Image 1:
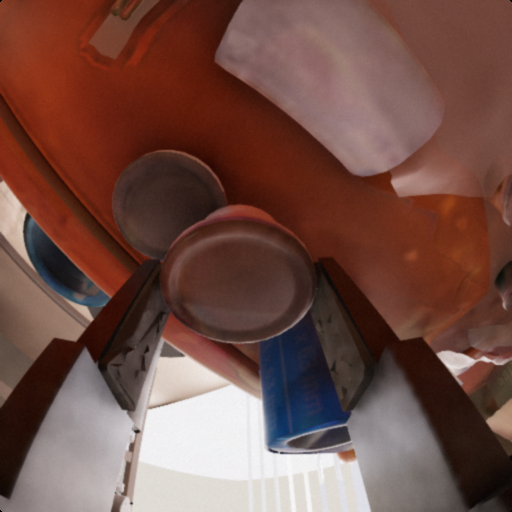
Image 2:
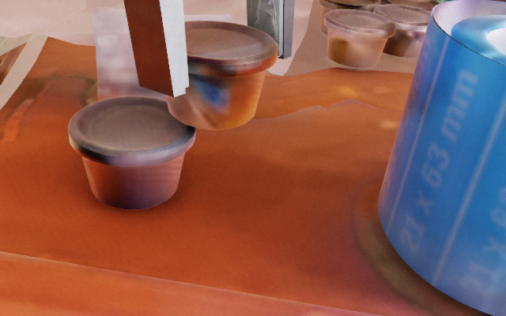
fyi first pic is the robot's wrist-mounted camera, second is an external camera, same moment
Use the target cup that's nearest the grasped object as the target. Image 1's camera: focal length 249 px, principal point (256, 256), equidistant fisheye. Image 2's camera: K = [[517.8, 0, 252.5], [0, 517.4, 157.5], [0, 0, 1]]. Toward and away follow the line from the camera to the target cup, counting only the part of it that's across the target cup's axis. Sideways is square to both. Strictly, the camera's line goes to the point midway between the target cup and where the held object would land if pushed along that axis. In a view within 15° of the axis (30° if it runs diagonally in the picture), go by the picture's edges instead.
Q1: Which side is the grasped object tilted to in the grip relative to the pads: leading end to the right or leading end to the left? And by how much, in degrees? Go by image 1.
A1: 0°
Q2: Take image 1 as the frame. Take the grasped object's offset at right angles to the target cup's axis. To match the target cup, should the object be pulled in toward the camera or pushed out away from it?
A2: Pulled in
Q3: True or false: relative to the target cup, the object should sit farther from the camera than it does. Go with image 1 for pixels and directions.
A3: False
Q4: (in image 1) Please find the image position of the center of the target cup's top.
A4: (165, 213)
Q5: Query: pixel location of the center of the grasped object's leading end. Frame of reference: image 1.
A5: (239, 245)
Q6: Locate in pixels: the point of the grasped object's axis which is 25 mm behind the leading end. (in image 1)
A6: (237, 294)
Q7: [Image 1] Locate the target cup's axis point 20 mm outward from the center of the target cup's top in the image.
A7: (144, 245)
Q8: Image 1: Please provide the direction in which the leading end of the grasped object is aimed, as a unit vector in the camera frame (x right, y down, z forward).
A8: [-0.04, -0.54, 0.84]
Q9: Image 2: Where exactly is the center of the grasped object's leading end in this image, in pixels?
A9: (211, 110)
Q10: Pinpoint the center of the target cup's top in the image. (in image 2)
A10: (133, 121)
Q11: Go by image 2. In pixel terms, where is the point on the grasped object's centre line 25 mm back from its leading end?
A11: (215, 41)
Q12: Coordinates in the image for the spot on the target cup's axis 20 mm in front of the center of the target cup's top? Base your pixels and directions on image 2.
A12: (131, 64)
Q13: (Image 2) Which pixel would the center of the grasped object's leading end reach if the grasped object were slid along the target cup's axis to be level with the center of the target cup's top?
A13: (211, 113)
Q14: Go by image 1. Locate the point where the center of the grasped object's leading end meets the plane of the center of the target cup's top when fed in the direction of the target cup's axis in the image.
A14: (239, 243)
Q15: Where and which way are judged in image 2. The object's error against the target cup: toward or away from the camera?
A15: Away
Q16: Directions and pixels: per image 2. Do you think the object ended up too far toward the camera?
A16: No
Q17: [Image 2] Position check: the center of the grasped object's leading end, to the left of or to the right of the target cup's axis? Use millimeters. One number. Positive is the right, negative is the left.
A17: 26
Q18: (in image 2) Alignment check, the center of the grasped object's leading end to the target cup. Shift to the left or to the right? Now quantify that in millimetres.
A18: left, 26 mm
